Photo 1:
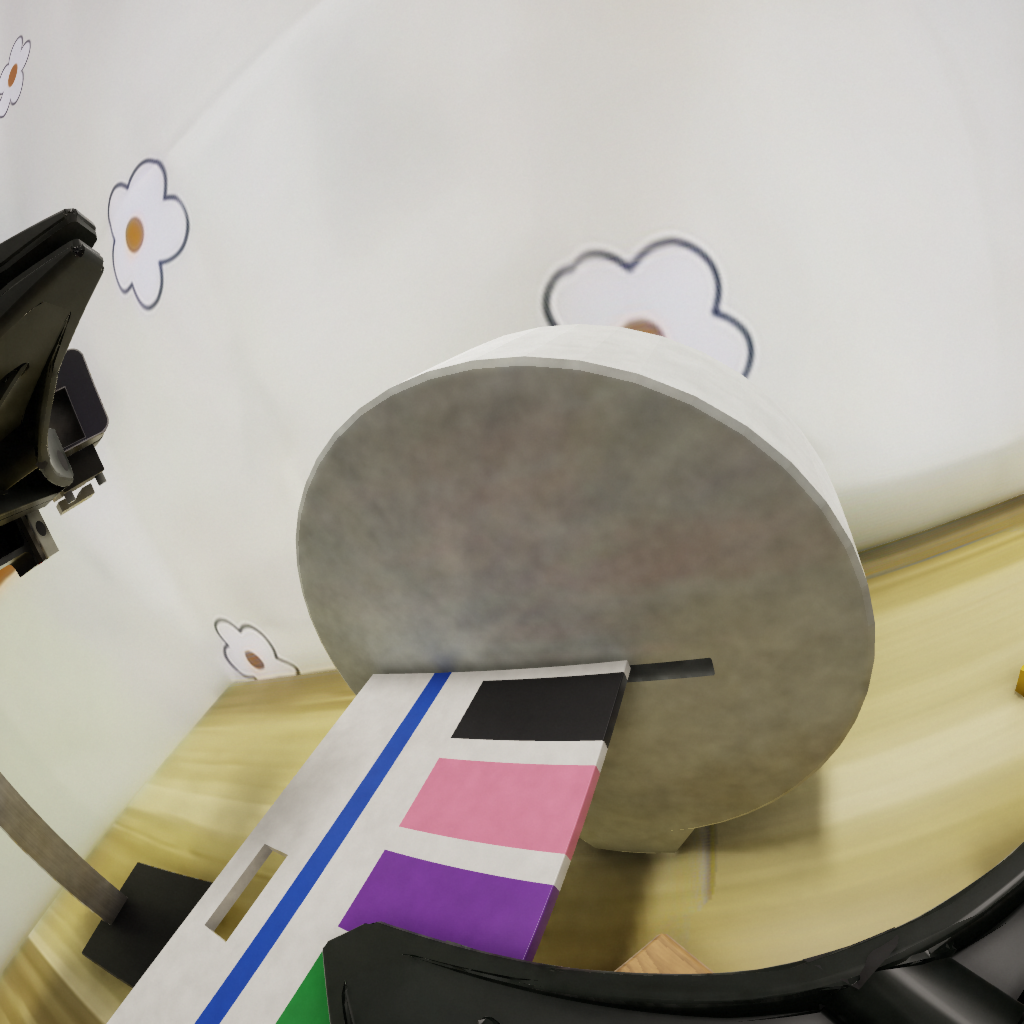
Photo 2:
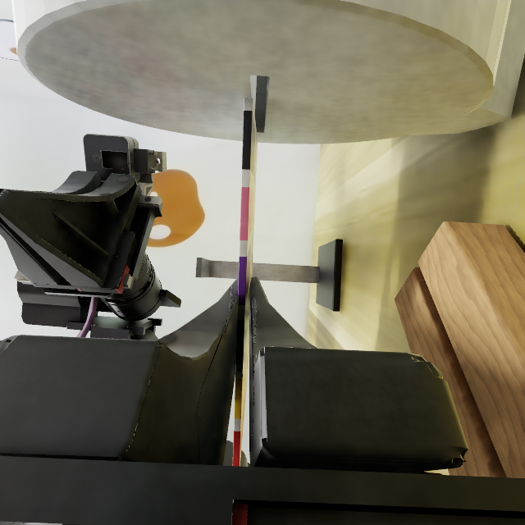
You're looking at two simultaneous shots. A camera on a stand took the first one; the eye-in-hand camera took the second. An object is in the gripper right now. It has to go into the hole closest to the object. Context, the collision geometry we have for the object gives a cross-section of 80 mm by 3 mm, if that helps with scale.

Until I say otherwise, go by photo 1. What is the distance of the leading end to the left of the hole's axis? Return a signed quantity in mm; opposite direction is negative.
14.8
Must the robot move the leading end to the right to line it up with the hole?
Yes
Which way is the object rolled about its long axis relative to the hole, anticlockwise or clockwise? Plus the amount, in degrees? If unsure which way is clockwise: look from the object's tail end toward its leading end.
Anticlockwise, 1°
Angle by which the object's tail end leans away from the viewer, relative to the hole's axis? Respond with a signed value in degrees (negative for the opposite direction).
0
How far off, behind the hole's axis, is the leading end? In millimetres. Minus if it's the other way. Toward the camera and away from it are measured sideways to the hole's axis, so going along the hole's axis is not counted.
9.3
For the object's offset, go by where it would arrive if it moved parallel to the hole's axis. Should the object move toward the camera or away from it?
toward
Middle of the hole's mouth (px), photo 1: (546, 678)
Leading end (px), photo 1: (482, 674)
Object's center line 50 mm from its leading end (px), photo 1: (387, 835)
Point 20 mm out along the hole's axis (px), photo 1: (517, 739)
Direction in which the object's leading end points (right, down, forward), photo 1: [0.35, -0.48, 0.81]
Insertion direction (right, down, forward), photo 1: [0.36, -0.47, 0.81]
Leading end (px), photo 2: (252, 124)
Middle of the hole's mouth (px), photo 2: (259, 113)
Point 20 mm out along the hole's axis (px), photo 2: (256, 164)
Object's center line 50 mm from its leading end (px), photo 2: (248, 233)
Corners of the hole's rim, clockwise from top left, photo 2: (250, 75), (269, 76), (264, 132), (254, 132)
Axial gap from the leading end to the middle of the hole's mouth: 1.0 mm
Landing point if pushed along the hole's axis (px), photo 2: (252, 122)
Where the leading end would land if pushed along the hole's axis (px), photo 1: (483, 671)
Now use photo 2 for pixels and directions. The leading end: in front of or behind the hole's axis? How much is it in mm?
Behind, 17.2 mm
